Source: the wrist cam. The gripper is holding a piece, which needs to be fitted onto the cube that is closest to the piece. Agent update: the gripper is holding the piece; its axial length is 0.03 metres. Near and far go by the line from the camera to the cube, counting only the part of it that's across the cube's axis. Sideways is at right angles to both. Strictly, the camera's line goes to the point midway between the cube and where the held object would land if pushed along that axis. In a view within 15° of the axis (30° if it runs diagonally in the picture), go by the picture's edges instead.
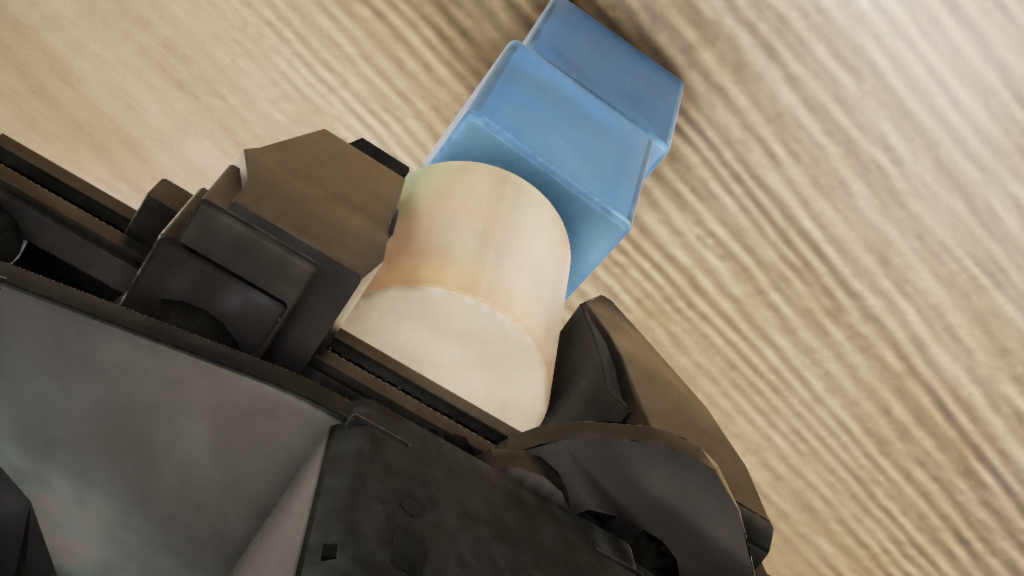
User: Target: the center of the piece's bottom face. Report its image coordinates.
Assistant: (469, 249)
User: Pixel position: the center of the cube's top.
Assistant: (499, 234)
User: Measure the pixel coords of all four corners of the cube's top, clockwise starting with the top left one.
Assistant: (469, 107), (636, 228), (525, 346), (371, 240)
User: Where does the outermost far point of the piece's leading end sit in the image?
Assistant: (436, 321)
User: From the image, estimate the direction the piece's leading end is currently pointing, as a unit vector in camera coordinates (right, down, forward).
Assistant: [0.13, -0.57, 0.81]
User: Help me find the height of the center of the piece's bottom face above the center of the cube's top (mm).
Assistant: 9.1 mm
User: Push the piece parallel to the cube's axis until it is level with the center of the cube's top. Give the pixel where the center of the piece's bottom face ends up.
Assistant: (484, 217)
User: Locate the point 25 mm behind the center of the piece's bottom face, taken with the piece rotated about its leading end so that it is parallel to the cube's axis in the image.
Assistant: (418, 353)
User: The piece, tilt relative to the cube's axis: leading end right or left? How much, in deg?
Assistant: Left, 5°
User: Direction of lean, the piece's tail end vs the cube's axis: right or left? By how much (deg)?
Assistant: Right, 5°
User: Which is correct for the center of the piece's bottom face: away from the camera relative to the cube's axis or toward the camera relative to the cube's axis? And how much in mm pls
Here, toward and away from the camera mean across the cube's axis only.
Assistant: Toward, 1.6 mm
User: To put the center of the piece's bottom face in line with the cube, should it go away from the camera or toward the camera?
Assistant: Away
